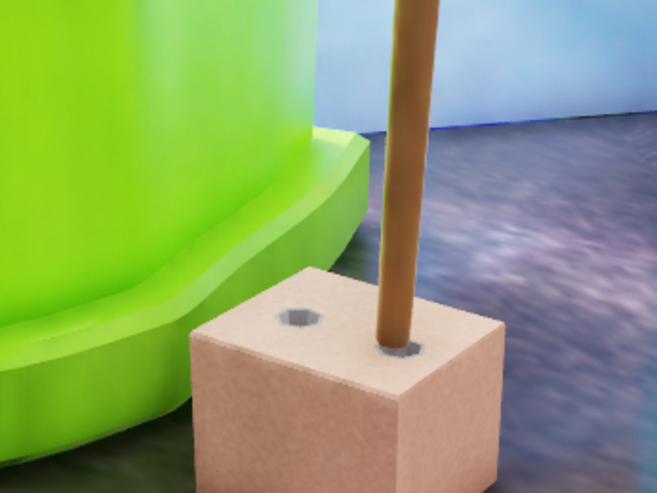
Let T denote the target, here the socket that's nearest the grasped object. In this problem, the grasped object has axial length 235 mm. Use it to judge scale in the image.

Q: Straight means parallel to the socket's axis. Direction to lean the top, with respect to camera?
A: Away from the camera.
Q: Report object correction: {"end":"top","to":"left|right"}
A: {"end":"top","to":"left"}
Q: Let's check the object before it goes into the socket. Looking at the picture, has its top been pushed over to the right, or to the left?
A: Right
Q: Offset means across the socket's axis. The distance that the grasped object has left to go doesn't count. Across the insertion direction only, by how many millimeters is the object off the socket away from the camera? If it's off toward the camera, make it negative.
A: +1 mm
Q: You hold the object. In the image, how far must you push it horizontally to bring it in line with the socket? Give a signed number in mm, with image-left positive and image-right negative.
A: -1 mm
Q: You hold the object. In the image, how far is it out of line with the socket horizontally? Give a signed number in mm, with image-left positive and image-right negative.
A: +1 mm
